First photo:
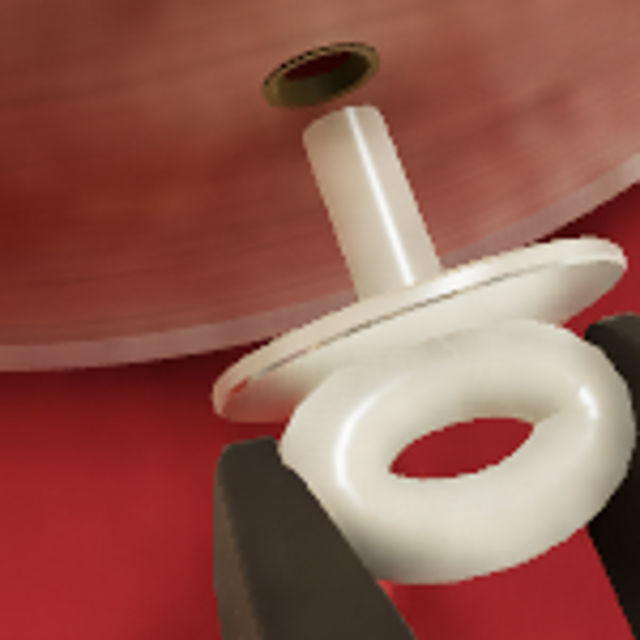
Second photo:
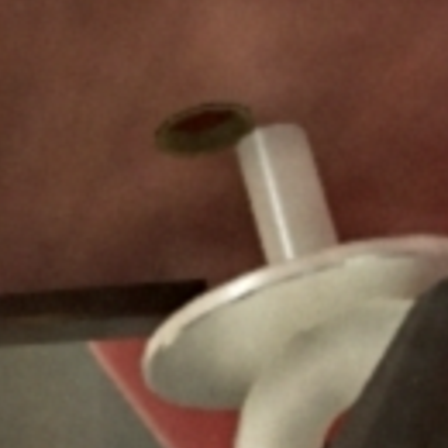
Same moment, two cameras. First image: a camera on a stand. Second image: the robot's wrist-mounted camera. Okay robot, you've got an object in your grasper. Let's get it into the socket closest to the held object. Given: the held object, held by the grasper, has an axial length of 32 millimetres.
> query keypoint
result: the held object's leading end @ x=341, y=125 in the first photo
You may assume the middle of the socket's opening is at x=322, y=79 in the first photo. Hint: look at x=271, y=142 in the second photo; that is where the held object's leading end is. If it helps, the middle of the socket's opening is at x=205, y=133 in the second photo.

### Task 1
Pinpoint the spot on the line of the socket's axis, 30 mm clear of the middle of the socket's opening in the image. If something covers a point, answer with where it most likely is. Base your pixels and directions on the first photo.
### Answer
x=485, y=523
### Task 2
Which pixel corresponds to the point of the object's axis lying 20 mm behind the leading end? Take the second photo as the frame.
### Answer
x=340, y=380
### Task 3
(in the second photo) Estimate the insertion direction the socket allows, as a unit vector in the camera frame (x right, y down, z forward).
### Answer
[-0.25, -0.89, 0.39]
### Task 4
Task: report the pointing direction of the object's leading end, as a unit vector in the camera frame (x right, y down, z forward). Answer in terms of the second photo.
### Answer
[-0.25, -0.88, 0.40]
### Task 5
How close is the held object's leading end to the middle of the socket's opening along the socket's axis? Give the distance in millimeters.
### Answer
1.5 mm
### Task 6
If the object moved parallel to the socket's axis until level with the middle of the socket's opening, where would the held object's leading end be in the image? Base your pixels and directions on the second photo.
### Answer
x=266, y=125
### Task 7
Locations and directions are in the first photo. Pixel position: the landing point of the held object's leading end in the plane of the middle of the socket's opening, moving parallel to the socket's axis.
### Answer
x=334, y=106
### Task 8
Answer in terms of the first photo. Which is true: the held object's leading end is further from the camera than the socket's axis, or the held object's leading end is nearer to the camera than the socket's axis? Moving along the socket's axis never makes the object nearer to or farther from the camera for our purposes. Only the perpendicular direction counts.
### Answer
further
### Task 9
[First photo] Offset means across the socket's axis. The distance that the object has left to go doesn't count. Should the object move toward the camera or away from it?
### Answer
toward
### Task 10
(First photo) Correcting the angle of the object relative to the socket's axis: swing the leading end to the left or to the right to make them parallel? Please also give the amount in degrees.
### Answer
right, 1°
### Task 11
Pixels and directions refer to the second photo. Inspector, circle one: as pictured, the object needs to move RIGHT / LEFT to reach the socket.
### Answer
Left
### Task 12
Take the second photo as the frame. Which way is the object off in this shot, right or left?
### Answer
It's off to the right.
